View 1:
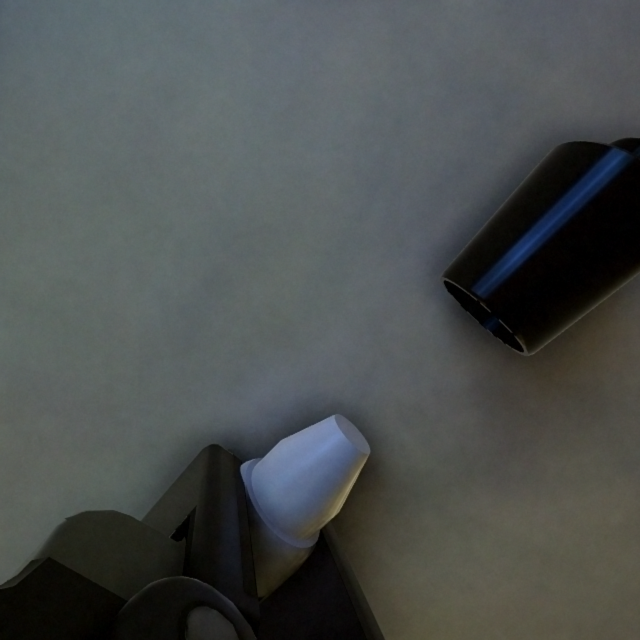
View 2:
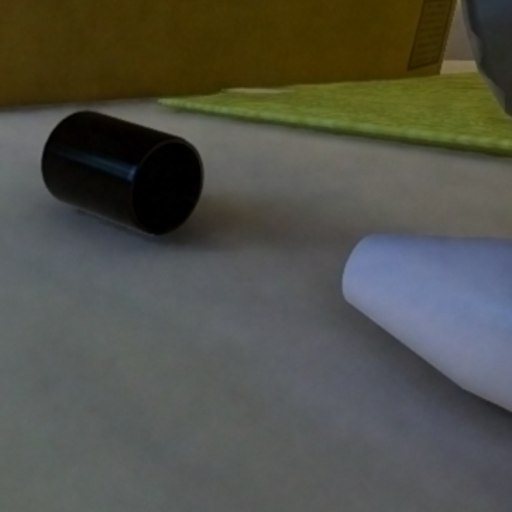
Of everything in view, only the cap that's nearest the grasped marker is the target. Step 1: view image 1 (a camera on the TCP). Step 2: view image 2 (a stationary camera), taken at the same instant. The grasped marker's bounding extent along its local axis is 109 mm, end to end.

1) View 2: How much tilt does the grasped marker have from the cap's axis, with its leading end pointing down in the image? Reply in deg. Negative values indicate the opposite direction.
1

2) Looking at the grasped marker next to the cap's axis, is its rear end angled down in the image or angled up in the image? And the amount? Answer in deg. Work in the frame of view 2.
Up, 1 degree

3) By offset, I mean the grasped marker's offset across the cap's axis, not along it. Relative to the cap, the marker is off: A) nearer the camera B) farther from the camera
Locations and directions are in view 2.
B

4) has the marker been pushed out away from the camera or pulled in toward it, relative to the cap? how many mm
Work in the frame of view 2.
pushed out away from the camera, 1.4 mm

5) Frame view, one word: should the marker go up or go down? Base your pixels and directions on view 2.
up

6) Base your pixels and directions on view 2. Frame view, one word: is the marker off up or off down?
down
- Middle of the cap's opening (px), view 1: x=481, y=315
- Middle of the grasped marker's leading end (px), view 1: x=352, y=433
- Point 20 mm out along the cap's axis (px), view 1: x=382, y=408
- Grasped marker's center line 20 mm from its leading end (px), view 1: x=269, y=513
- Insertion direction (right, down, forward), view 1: [0.69, -0.71, -0.16]
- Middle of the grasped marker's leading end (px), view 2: x=364, y=268
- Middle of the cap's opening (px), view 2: x=168, y=187
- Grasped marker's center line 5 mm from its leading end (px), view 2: x=424, y=289
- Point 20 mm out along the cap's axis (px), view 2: x=298, y=232
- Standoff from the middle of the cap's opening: 26.7 mm
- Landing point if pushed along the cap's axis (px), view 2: x=170, y=198
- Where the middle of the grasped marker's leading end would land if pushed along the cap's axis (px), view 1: x=478, y=315

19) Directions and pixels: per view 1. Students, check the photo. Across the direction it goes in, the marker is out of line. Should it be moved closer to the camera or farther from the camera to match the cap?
Closer

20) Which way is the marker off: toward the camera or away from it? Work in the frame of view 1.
Away from the camera, 2.0 mm.
